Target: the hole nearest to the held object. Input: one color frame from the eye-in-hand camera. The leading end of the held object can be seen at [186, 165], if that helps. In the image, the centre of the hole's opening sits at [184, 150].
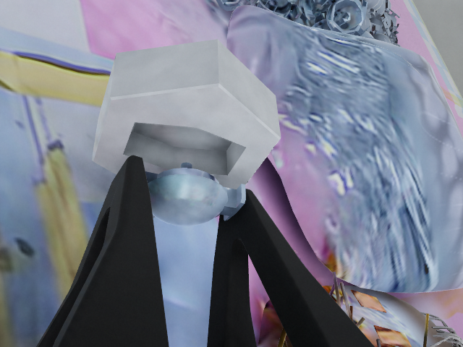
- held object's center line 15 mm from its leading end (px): [184, 209]
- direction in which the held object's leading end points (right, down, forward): [-0.01, -0.84, 0.54]
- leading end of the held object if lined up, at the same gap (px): [184, 162]
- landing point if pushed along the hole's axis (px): [186, 154]
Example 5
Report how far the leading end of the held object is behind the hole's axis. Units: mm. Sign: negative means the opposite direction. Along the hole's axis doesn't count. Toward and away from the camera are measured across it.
+1.6
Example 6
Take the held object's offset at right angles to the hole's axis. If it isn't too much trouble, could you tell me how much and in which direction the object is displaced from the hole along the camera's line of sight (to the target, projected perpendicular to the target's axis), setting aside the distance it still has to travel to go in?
1.6 mm away from the camera
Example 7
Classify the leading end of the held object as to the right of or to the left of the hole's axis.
right
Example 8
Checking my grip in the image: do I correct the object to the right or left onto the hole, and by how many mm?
Left, 0.6 mm
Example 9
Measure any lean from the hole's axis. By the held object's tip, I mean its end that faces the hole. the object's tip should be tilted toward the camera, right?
no
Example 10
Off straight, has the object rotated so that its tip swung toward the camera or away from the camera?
Toward the camera
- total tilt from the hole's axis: 3 degrees
